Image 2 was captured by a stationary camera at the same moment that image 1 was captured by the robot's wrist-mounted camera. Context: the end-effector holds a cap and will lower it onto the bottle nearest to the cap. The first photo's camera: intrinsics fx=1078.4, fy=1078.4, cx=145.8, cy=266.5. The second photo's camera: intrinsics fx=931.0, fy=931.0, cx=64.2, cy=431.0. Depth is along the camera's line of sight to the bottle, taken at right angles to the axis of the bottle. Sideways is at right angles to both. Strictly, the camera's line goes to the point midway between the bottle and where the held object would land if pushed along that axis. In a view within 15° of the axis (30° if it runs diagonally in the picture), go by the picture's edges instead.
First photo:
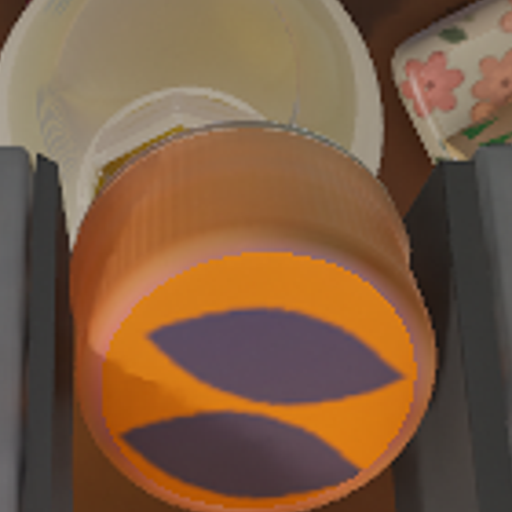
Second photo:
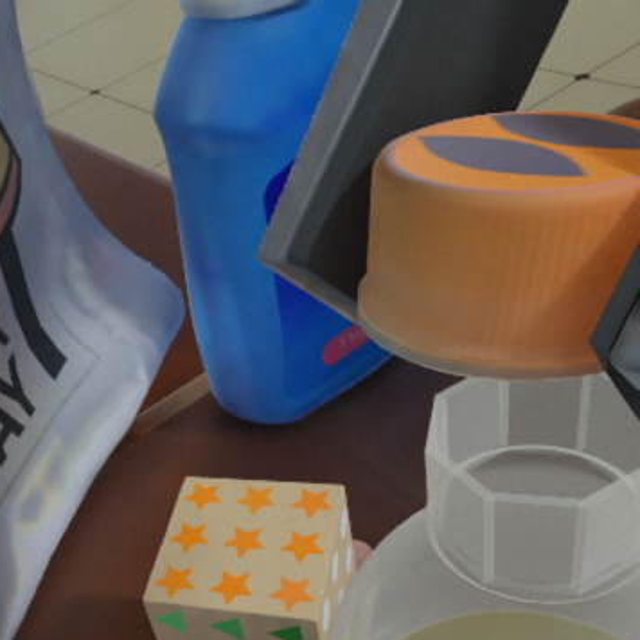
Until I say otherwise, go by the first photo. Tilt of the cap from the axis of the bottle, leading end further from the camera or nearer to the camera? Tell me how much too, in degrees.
nearer, 12 degrees

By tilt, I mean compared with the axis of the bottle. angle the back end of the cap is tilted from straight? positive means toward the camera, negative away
-12°

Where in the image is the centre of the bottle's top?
(189, 232)

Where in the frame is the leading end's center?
(237, 273)

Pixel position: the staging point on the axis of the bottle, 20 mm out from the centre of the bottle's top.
(193, 290)

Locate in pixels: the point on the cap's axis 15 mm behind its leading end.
(252, 357)

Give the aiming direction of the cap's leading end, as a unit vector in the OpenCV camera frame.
[-0.01, -0.50, 0.87]

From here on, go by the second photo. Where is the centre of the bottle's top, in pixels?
(540, 426)

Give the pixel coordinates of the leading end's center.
(506, 313)

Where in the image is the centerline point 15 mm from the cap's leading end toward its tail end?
(520, 191)

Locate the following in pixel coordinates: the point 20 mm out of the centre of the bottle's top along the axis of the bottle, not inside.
(547, 298)

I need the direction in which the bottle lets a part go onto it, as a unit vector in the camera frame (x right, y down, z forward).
[0.28, 0.73, 0.63]

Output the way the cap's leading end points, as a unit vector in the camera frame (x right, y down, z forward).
[0.14, 0.84, 0.52]

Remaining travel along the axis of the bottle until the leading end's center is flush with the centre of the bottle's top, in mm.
17 mm

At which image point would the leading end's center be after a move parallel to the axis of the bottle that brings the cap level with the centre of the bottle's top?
(503, 416)

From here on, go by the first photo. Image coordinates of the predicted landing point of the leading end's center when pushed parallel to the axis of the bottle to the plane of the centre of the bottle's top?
(228, 228)

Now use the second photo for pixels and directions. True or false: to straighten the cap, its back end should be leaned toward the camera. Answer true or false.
true

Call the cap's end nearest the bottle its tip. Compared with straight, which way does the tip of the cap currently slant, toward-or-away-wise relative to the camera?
Toward the camera
